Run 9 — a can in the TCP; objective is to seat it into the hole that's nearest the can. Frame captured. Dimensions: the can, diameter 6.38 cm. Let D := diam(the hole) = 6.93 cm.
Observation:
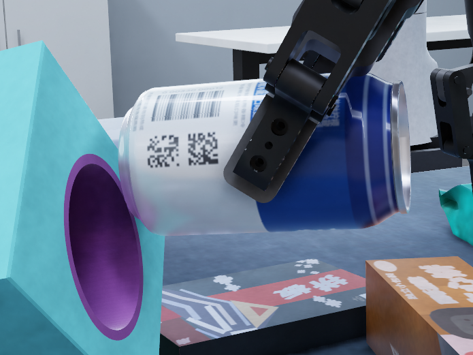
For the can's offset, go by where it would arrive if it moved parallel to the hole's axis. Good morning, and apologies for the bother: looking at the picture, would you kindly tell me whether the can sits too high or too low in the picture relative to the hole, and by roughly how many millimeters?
Too high, by 31.9 mm
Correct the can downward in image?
Yes
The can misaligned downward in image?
No
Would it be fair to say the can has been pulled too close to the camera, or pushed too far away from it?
pushed
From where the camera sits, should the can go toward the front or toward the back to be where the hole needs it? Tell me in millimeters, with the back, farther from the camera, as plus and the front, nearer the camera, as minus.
-25.9 mm
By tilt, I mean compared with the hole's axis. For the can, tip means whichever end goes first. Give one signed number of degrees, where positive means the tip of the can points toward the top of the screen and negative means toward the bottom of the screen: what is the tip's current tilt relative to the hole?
8
